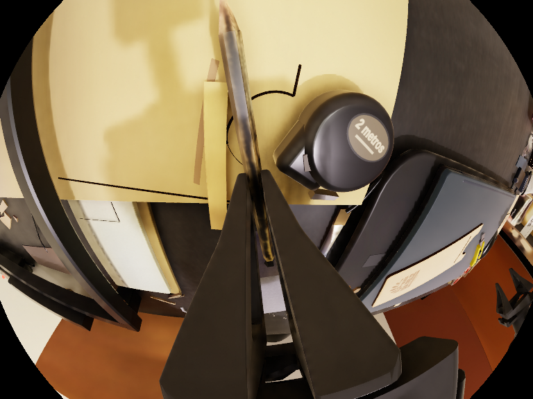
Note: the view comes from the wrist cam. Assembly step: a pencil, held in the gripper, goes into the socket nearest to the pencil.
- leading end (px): x=269, y=257
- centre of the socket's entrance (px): x=270, y=262
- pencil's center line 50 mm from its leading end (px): x=258, y=201
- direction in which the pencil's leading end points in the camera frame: [0.11, 0.74, 0.67]
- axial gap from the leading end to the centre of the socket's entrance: 4 mm
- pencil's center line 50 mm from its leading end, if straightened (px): x=257, y=194
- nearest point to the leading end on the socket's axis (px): x=269, y=259
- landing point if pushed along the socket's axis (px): x=269, y=260
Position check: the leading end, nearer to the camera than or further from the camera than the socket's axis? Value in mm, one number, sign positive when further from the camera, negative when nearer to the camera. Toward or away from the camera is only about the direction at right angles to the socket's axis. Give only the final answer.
+2
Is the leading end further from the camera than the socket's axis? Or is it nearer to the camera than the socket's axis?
further
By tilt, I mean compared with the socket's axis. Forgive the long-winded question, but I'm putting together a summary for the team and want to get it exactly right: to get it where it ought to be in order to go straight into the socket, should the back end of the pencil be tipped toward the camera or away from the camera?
Away
